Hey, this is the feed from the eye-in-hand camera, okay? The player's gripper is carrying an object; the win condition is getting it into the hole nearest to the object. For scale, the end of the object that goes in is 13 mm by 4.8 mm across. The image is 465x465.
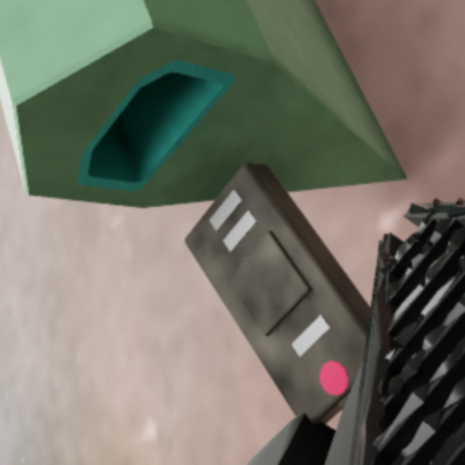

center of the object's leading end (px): (222, 201)
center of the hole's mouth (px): (147, 130)
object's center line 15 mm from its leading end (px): (294, 307)
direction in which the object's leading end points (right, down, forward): [-0.52, -0.76, 0.39]
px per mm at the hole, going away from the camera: 5.8
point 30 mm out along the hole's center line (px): (243, 397)
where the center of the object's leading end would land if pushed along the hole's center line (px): (209, 168)
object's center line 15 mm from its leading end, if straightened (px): (268, 318)

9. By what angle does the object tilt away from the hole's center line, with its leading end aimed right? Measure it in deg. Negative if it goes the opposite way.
-11

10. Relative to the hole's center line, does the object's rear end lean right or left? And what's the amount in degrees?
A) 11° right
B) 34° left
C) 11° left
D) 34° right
A

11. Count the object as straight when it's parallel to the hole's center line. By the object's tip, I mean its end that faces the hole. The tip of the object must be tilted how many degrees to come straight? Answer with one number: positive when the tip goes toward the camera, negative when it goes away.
-2°

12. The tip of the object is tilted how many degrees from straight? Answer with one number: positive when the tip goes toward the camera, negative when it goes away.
+2°

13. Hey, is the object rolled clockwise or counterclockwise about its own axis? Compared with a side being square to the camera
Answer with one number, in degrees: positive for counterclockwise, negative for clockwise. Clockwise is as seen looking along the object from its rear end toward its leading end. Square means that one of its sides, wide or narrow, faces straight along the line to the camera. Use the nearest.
34

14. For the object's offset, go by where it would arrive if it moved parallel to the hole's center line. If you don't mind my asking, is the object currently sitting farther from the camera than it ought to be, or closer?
farther

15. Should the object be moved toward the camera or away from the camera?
toward the camera

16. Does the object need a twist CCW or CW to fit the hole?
It needs a 2° twist CCW.
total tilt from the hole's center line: 11°
